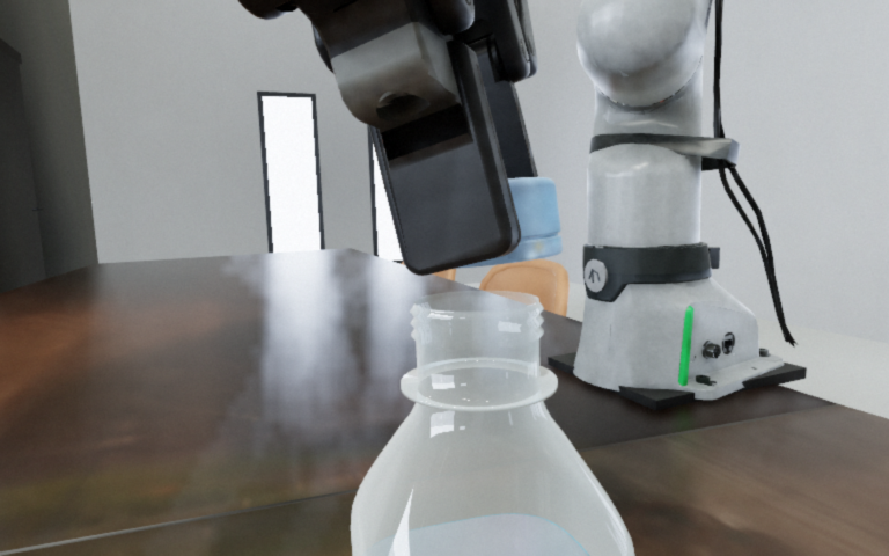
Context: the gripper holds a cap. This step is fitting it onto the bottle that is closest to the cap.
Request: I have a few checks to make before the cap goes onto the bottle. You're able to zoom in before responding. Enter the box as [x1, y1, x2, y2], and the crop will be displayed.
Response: [360, 150, 660, 450]
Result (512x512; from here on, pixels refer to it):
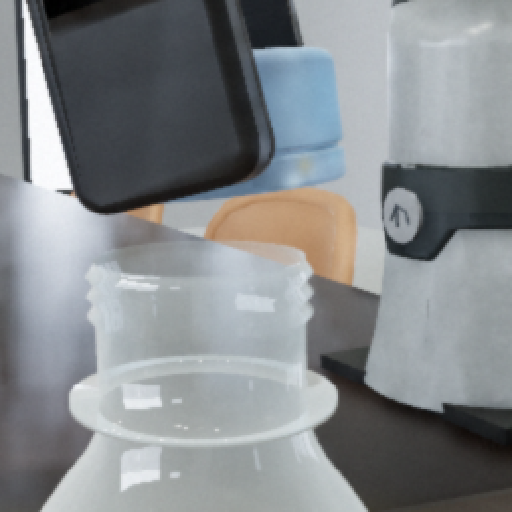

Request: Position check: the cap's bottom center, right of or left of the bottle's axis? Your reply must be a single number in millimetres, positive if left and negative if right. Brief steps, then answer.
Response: Bottom at (221,188), bottle at (198,261)
Gap along the axis ≈ 7.9 mm
Pushed straight on, it lands at (222,251)
Its miss has a component of 24.6 px right
Scale that way ≈ 8.16 px/mm
Offset = 24.6 / 8.16 = 3.0 mm
So: -3.0

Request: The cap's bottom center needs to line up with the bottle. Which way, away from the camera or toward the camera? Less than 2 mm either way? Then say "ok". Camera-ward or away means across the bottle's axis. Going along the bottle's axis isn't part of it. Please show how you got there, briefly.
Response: Bottom at (221,188), bottle at (198,261)
Gap along the axis ≈ 7.9 mm
Pushed straight on, it lands at (222,251)
Its miss has a component of 10.0 px away from the camera
Scale that way ≈ 1.35 px/mm
Offset = 10.0 / 1.35 = 7.4 mm
So: toward

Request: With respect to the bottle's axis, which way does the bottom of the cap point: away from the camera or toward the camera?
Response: toward

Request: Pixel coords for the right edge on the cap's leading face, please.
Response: (345,175)

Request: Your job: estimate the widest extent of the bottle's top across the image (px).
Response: 226 px

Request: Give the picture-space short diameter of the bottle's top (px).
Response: 39 px

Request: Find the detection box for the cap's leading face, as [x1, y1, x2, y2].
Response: [98, 174, 347, 205]

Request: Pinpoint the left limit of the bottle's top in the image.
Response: (86,264)

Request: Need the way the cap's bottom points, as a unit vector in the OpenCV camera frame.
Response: [0.11, 0.99, 0.09]
